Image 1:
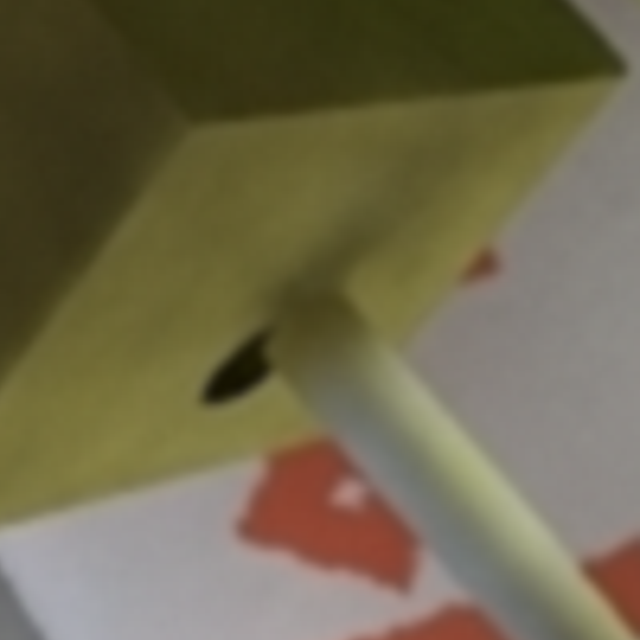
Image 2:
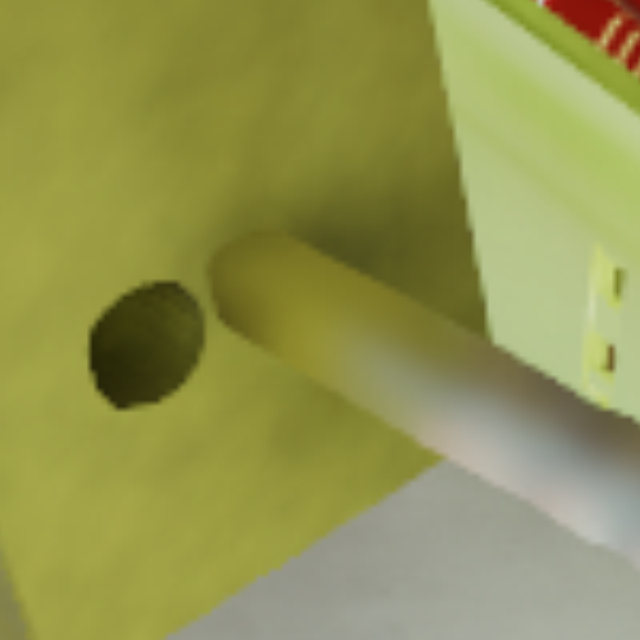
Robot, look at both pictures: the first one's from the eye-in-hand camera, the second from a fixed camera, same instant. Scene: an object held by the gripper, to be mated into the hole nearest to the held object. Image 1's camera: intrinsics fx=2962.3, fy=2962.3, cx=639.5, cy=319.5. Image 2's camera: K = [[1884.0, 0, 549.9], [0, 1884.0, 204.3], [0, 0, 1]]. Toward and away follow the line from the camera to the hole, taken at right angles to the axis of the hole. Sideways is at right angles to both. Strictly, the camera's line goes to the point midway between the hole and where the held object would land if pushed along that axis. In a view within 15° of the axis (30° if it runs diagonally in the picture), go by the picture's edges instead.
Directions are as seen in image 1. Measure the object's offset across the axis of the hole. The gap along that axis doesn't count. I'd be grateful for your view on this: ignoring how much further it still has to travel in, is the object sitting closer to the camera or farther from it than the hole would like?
closer
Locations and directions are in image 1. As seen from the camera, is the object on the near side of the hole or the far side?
near
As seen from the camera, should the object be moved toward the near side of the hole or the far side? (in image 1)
far
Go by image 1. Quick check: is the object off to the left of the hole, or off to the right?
It's off to the right.
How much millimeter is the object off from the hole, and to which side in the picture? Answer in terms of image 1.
4.0 mm to the right
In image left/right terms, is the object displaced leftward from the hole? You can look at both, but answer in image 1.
No
